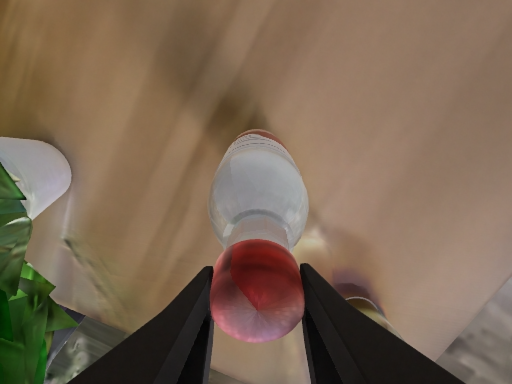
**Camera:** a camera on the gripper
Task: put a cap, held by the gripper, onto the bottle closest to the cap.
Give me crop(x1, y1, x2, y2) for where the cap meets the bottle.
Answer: crop(190, 200, 330, 340)
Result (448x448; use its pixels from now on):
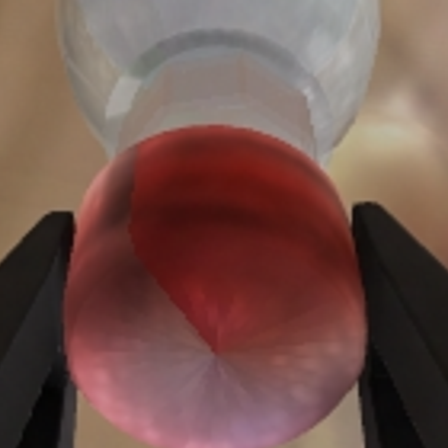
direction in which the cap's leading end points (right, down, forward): [-0.02, -0.42, 0.91]
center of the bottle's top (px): (219, 190)
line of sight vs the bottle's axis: 29°
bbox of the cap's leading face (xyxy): [75, 125, 350, 345]
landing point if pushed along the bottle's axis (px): (213, 202)
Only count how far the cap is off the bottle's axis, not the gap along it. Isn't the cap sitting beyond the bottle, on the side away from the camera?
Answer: Yes
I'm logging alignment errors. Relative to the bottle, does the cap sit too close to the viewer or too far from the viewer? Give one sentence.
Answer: It sits too far from the viewer.
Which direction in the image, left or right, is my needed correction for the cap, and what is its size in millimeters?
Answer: Right, 0.7 mm
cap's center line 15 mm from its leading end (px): (217, 338)
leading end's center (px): (213, 242)
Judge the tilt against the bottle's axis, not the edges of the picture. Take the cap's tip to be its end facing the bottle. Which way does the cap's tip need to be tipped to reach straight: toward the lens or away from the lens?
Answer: Away from the lens, by 8°.
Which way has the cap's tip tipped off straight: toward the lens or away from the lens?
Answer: Toward the lens, by 8°.
